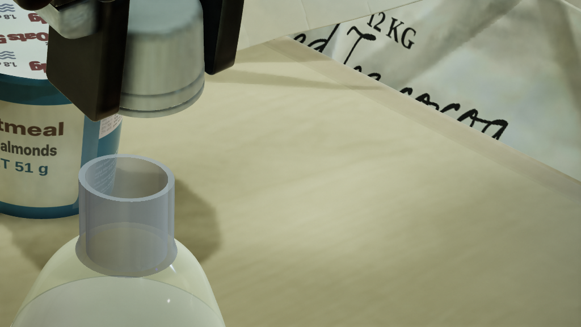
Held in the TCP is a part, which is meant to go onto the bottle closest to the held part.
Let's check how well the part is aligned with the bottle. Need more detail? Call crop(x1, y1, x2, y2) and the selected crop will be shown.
crop(0, 0, 310, 310)
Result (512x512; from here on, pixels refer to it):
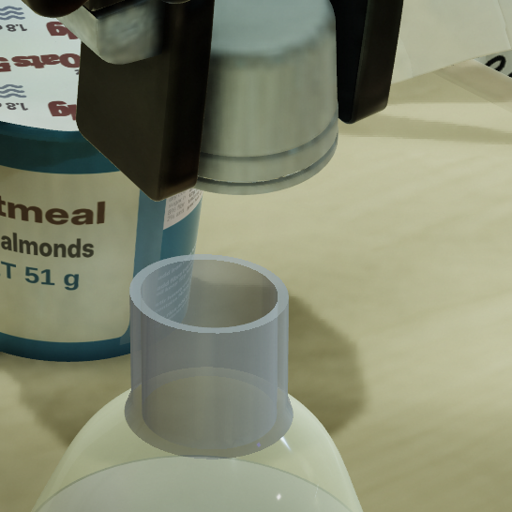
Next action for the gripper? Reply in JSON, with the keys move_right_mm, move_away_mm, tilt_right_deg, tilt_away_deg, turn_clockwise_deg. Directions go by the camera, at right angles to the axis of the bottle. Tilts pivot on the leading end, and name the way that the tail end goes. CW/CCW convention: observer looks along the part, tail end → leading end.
{"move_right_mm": -3.3, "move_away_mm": -4.2, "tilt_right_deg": 1, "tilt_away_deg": 7, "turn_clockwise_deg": 0}
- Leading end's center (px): [237, 137]
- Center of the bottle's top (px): [209, 292]
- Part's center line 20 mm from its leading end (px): [241, 26]
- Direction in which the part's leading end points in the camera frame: [-0.08, 0.80, 0.59]
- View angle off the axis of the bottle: 60 degrees
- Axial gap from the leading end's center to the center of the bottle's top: 25.2 mm
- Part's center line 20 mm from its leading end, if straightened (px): [243, 18]
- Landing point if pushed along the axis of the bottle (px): [230, 280]
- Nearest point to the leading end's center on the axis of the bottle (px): [215, 149]
